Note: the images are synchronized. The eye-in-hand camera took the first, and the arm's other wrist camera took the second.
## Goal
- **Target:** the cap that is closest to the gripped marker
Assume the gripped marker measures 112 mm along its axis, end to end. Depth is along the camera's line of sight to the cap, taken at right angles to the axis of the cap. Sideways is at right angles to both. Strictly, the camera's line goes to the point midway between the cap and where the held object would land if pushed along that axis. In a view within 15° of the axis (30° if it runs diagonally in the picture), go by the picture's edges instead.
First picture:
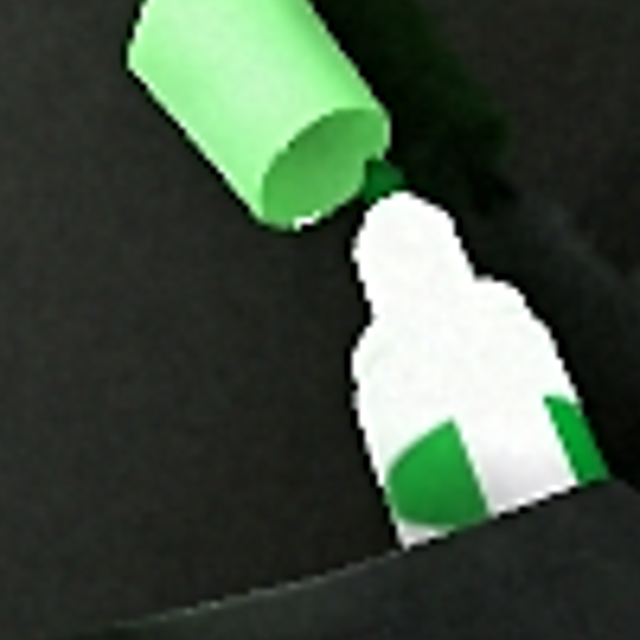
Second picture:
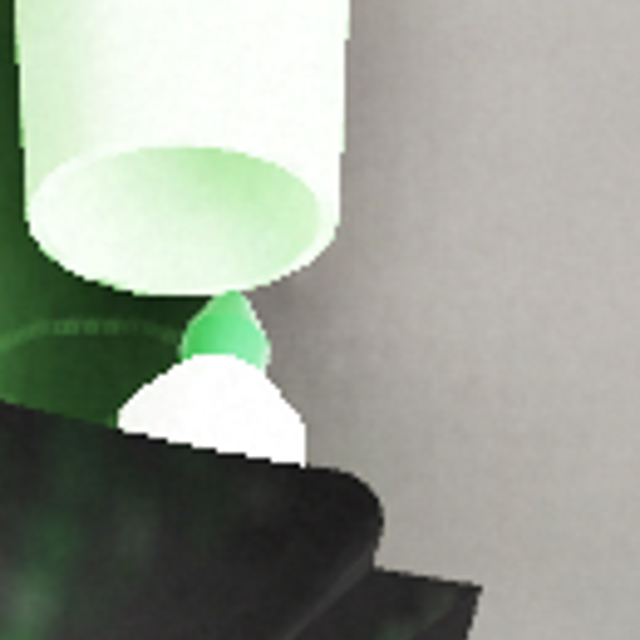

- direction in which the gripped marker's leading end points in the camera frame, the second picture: [0.09, -0.81, 0.58]
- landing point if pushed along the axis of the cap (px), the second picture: (230, 253)
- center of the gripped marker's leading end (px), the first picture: (373, 160)
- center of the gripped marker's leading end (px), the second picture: (231, 299)
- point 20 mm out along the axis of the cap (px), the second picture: (186, 594)
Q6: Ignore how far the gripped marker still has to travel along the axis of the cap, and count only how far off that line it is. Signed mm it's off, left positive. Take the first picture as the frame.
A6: -4.0 mm
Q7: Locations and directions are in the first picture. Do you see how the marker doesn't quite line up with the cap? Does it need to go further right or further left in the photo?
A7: It needs to go further left.
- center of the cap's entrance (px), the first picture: (323, 166)
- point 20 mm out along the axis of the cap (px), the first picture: (443, 321)
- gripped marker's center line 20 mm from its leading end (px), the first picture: (442, 343)
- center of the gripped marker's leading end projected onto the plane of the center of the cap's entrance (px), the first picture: (357, 141)
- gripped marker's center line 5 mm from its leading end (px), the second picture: (221, 373)
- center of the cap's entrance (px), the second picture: (183, 222)
